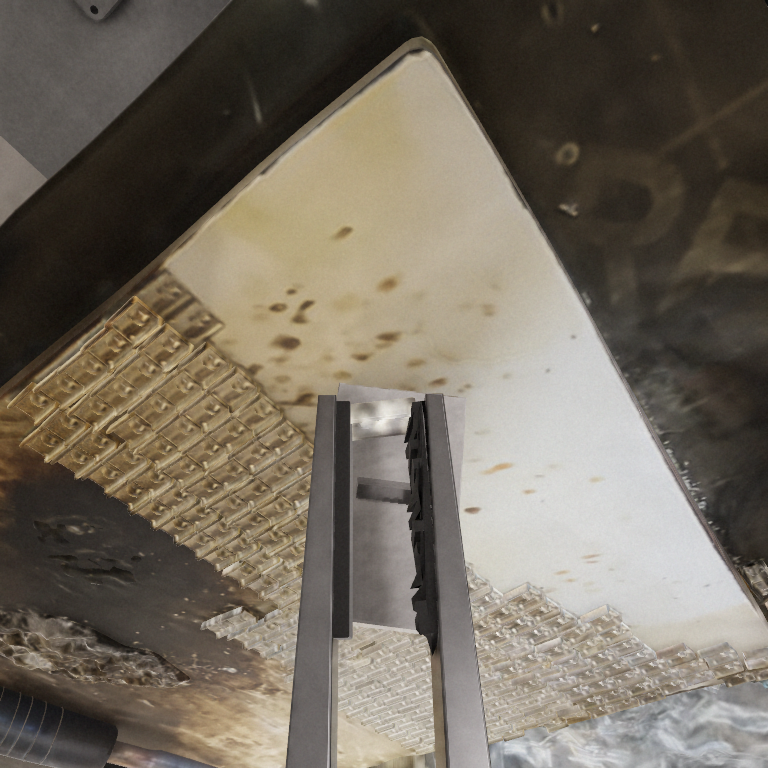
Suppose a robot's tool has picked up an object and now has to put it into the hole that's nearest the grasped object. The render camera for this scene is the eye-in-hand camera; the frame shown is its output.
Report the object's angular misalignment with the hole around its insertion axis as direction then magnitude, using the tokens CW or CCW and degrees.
CCW 14
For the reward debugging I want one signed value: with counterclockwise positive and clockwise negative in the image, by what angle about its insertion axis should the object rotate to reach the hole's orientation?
-14°
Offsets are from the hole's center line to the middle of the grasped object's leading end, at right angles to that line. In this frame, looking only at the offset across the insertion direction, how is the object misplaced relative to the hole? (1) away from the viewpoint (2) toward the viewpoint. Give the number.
1
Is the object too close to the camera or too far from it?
Too far
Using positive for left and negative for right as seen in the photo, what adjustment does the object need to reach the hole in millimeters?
-2.6 mm
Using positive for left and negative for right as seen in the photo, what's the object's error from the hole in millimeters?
+2.6 mm
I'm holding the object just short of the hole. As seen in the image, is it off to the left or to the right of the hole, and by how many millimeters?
To the left, 2.6 mm
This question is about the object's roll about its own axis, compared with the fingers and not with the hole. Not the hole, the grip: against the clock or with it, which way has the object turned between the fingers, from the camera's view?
against
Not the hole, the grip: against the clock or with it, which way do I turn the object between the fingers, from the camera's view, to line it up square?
with
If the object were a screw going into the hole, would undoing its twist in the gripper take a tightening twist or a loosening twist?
It would take a tightening twist of 6 degrees.
